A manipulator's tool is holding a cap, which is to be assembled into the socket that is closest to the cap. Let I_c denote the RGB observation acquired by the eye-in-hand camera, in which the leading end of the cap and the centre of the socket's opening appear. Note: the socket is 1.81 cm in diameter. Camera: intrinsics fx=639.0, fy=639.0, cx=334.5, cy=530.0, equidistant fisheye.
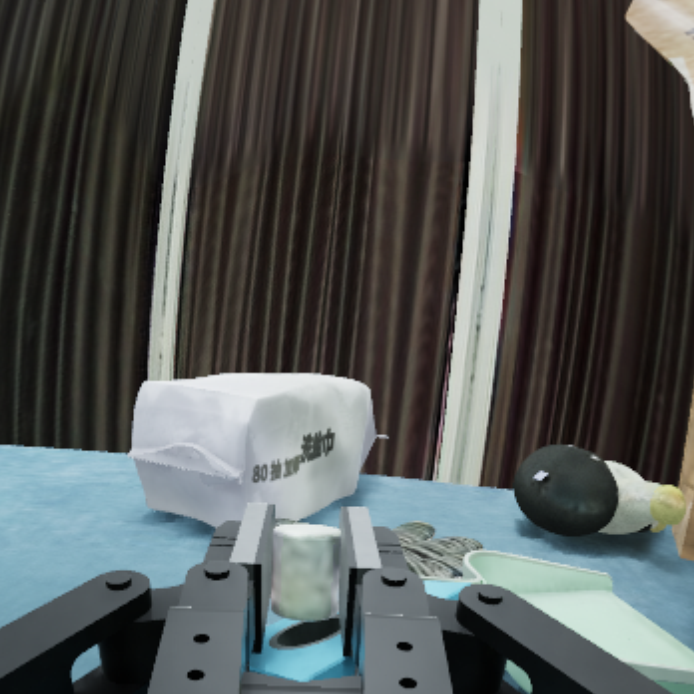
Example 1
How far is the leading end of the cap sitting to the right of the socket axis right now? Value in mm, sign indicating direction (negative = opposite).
0
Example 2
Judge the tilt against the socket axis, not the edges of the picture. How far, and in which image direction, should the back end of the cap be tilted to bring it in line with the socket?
18° to the left
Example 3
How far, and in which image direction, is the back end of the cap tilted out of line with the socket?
18° to the right
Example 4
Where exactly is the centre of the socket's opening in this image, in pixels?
[310, 631]
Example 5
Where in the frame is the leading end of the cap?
[304, 612]
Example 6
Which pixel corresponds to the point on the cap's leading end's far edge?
[301, 602]
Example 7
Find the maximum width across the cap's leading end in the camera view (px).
68
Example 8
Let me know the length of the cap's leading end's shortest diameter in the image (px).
20
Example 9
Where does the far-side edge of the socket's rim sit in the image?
[307, 621]
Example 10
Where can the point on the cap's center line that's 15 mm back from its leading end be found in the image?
[306, 554]
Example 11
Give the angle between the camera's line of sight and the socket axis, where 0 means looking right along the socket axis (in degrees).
72
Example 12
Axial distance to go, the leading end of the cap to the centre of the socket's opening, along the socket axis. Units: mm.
6 mm
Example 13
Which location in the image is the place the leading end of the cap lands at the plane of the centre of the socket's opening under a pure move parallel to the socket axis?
[310, 631]
